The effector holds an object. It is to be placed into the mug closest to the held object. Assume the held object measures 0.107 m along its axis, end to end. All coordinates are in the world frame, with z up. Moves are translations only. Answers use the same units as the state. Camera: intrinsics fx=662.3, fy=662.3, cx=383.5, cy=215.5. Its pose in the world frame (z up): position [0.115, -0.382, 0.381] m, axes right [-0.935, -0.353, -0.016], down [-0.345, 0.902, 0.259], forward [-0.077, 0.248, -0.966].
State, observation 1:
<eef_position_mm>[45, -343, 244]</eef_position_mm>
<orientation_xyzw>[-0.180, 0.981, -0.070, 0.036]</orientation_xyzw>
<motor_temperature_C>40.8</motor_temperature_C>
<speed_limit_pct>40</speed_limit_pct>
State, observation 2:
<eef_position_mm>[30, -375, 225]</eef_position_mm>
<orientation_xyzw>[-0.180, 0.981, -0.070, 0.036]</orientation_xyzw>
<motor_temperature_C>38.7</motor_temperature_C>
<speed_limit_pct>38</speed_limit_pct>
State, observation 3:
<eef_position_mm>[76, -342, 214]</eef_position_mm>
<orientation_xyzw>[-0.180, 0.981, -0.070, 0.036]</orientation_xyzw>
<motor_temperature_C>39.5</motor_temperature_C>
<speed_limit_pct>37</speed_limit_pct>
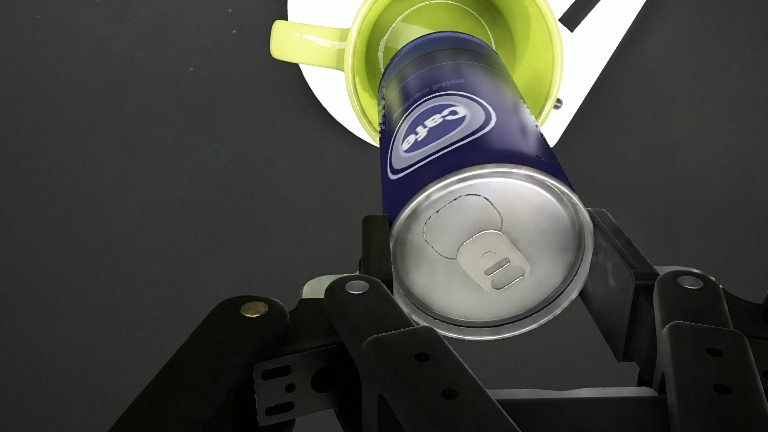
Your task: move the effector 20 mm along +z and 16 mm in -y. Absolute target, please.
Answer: [76, -358, 234]
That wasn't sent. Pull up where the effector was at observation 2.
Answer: [30, -375, 225]
